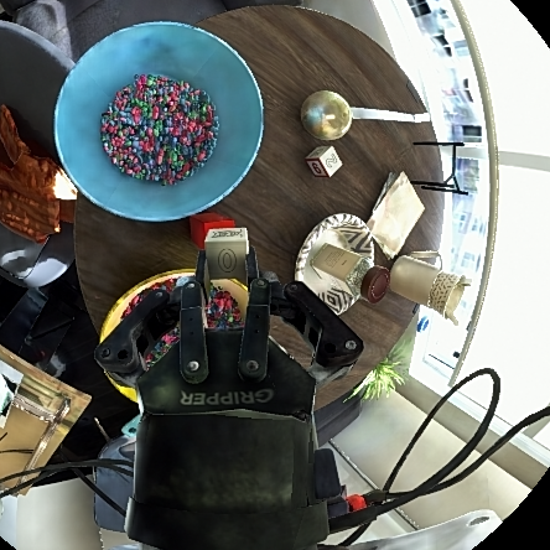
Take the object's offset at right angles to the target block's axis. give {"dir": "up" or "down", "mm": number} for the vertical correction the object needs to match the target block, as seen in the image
{"dir": "up", "mm": 1.8}
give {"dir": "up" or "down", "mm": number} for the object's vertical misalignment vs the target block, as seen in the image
{"dir": "down", "mm": 1.8}
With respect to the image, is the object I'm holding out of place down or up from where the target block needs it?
down
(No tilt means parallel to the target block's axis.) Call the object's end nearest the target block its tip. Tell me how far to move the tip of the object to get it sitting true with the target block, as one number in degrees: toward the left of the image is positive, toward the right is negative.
22°
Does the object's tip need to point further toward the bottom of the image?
Yes
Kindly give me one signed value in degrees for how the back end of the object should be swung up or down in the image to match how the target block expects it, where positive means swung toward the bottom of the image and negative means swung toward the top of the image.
-6°
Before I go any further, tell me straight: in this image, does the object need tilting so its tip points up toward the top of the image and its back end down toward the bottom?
No
